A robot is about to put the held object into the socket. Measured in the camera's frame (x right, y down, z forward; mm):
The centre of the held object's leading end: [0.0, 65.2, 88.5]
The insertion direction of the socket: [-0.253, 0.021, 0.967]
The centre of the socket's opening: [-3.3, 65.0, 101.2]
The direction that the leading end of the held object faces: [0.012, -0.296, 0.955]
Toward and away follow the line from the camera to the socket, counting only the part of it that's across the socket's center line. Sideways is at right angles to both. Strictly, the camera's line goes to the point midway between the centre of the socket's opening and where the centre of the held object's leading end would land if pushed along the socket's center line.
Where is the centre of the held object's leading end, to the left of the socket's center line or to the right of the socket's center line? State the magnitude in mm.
0.2 mm left
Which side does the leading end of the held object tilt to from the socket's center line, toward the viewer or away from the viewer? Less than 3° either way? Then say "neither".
toward
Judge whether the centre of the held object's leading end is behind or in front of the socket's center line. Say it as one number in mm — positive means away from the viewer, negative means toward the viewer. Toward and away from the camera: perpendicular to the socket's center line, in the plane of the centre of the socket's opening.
+0.4
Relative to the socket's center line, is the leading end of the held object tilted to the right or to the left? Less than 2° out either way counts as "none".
right
